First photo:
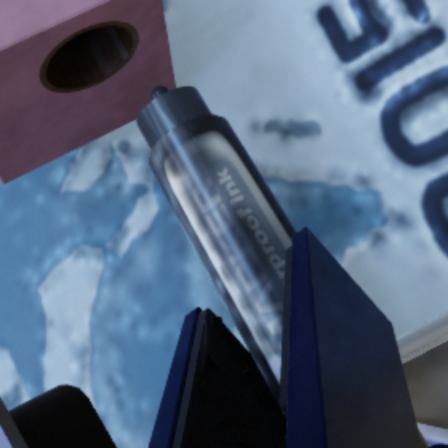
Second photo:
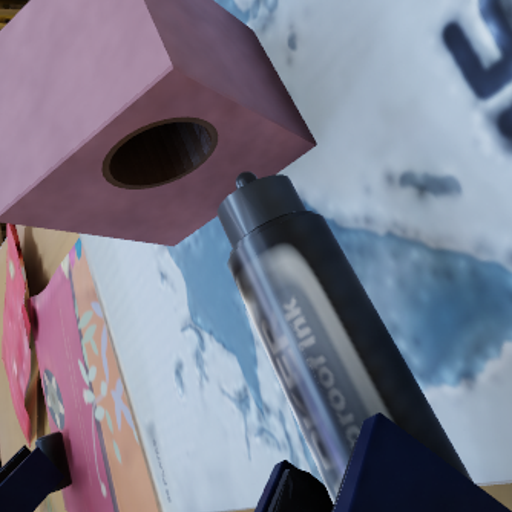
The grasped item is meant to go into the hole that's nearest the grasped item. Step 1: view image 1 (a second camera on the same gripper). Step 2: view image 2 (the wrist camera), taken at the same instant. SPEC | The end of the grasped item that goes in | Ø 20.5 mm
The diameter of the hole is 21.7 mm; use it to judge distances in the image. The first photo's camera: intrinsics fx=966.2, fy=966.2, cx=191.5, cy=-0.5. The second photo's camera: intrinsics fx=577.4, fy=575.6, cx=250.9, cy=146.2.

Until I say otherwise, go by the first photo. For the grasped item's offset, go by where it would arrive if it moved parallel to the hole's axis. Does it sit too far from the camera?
Yes.
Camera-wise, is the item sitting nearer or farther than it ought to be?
farther
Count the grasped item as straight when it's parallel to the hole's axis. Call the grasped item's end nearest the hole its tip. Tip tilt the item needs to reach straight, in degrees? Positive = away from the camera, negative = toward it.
+2°
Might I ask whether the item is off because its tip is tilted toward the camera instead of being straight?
Yes
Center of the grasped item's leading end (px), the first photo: (156, 87)
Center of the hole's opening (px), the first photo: (90, 58)
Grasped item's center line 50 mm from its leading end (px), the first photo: (266, 277)
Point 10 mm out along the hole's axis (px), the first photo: (108, 91)
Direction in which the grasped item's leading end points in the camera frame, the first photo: [-0.47, -0.74, 0.48]
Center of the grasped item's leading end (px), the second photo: (242, 173)
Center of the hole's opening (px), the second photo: (161, 155)
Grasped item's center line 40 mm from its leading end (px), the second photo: (338, 364)
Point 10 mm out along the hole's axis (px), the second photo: (177, 196)
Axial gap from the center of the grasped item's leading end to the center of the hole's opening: 10.0 mm
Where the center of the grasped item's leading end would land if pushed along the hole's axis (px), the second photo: (223, 134)
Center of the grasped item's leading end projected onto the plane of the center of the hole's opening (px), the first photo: (137, 55)
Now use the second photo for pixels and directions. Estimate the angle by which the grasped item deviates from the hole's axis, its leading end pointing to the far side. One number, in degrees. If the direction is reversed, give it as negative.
-2
